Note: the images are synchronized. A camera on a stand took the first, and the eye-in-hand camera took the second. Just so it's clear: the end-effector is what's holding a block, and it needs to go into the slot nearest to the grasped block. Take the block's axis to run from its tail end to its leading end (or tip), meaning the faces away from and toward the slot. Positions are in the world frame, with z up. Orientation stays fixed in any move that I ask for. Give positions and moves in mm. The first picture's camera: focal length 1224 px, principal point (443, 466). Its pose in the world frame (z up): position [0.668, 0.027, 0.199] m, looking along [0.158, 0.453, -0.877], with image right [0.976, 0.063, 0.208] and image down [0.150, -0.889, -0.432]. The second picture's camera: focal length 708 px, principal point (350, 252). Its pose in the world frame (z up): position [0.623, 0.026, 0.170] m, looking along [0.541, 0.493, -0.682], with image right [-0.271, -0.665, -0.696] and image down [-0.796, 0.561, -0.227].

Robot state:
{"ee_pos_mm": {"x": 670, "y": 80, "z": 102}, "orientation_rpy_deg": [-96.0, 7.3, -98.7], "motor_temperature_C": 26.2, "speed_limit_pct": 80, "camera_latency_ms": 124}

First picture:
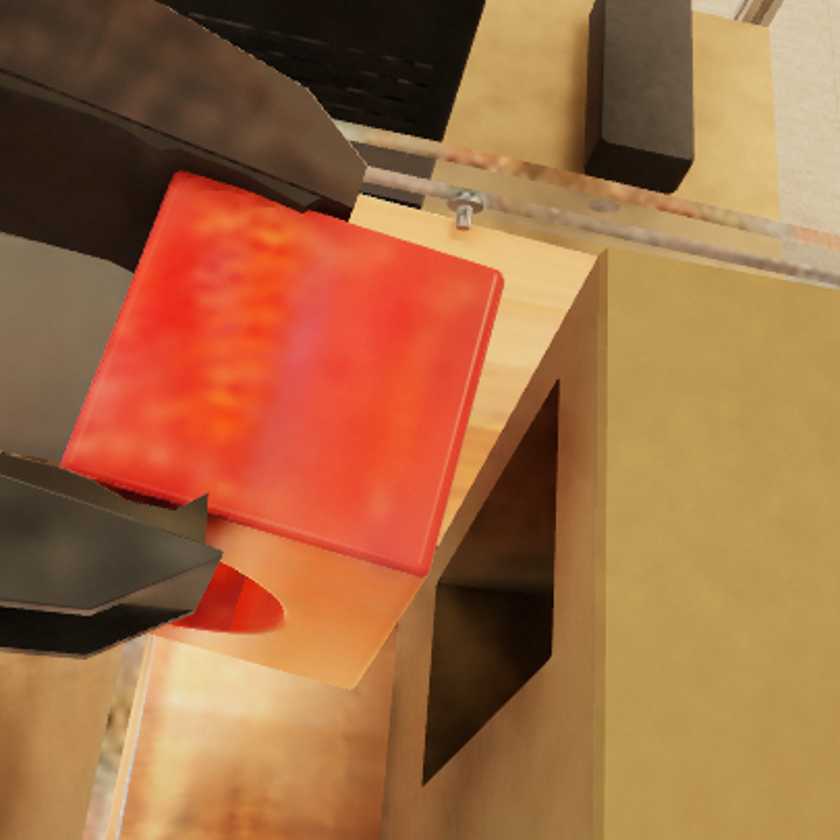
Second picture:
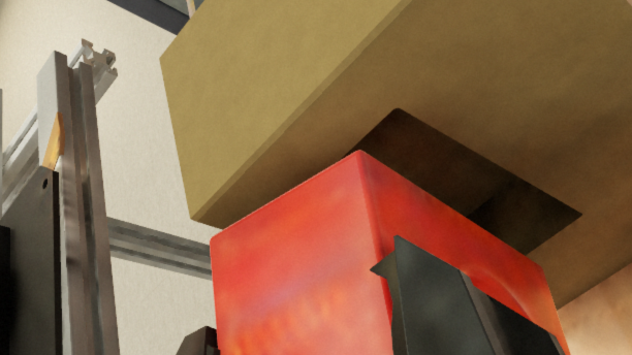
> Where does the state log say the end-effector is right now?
{"x": 670, "y": 80, "z": 102}
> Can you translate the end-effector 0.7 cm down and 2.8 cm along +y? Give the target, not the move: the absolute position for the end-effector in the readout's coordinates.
{"x": 670, "y": 108, "z": 95}
